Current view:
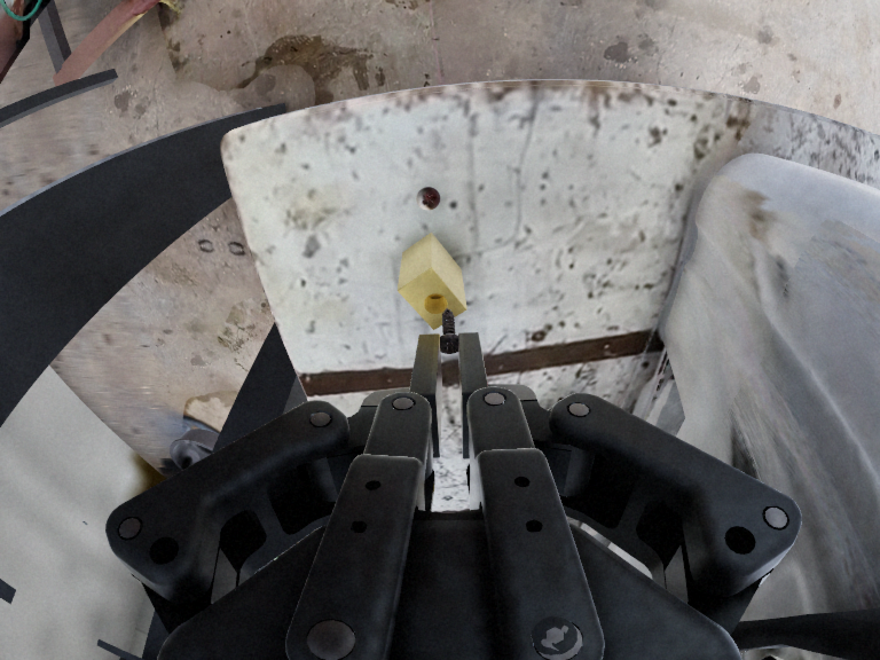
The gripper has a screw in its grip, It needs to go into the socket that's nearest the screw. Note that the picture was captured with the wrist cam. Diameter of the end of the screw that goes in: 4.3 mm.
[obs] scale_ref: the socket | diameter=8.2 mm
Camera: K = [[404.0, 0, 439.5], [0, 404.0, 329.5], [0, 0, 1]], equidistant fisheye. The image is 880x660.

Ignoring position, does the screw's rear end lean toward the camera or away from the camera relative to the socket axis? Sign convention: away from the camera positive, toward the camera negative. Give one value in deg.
+17

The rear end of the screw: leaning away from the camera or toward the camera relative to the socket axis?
away

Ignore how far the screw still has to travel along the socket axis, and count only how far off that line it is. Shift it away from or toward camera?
Toward

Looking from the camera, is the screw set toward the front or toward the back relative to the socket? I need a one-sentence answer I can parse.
It is set toward the back.

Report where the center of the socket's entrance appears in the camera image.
[435, 304]

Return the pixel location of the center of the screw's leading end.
[447, 309]

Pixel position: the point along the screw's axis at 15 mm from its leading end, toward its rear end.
[449, 344]

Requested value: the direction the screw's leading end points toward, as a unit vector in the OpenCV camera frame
[-0.03, -0.80, 0.60]

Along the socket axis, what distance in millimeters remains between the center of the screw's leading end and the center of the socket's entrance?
1 mm

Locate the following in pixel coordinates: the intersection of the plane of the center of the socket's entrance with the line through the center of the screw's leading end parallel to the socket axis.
[447, 307]

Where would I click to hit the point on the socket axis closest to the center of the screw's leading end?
[435, 306]
